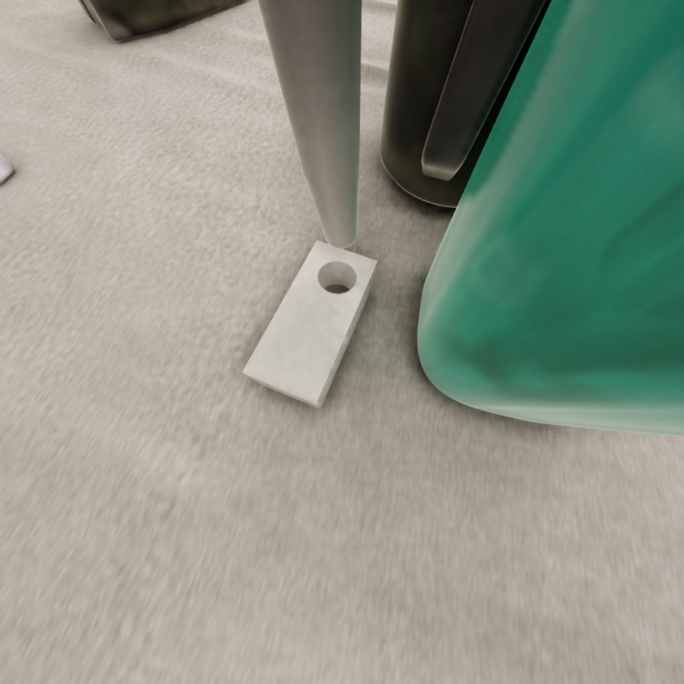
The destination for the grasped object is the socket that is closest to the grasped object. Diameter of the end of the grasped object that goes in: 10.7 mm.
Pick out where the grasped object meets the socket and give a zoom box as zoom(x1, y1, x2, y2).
zoom(220, 40, 520, 340)
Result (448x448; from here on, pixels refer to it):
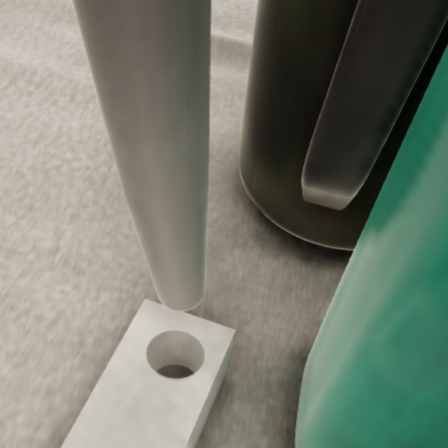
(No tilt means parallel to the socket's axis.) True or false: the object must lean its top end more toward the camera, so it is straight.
False
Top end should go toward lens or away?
away
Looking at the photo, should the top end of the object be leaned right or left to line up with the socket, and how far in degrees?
Right, 6°
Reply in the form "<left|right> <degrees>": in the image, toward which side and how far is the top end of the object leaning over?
left 6
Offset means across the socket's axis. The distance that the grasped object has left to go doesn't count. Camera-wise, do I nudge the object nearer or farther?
nearer
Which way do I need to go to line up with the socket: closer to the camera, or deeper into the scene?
Closer to the camera.
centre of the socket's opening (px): [175, 353]
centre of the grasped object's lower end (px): [181, 295]
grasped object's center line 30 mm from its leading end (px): [159, 113]
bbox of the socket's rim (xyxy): [146, 330, 204, 378]
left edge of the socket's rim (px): [145, 352]
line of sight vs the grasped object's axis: 39°
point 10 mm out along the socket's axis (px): [175, 324]
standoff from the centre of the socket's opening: 14.6 mm
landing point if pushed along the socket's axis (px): [180, 342]
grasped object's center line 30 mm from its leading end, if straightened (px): [189, 95]
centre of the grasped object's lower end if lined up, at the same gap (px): [176, 307]
